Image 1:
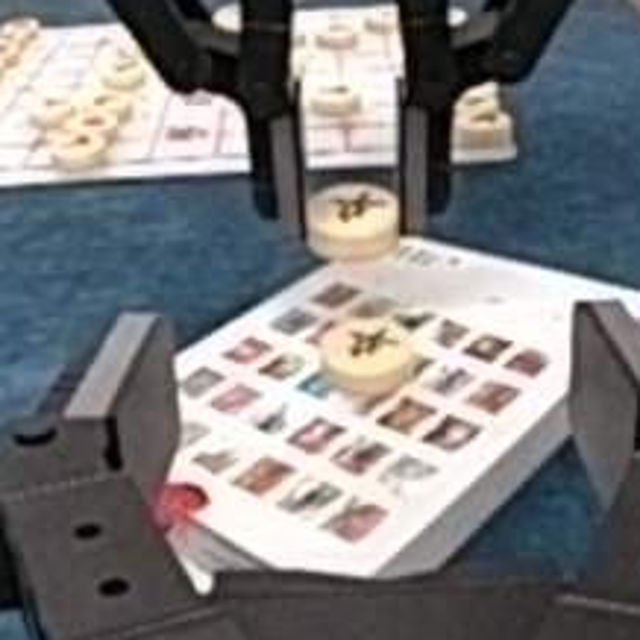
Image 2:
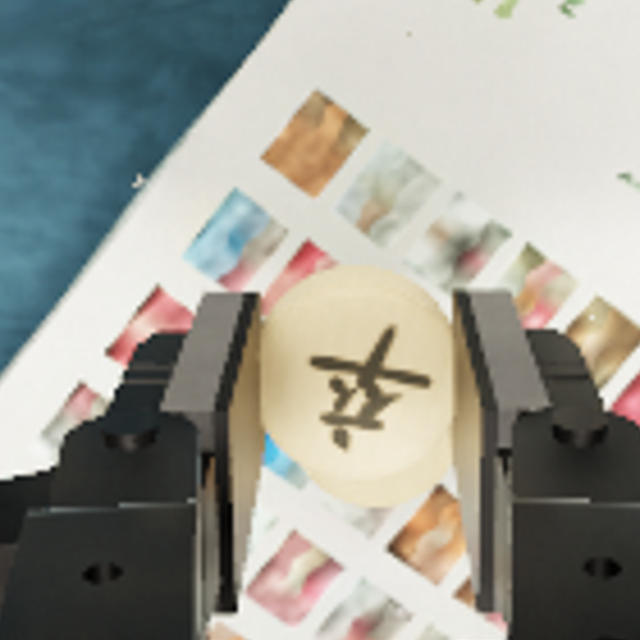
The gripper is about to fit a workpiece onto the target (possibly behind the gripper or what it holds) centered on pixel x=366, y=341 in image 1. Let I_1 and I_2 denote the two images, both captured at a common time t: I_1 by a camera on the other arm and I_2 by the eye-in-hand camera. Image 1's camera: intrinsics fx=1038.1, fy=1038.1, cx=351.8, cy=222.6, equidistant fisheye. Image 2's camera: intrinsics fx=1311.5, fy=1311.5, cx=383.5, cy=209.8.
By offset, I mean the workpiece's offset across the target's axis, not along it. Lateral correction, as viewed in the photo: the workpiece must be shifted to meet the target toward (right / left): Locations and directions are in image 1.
Right

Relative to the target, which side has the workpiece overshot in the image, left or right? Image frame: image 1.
Left

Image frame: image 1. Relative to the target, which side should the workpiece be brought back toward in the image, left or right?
Right

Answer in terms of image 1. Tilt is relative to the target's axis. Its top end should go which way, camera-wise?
Away from the camera.

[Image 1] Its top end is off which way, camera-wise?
Toward the camera.

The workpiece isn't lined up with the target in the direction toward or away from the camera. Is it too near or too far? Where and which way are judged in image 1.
Too far
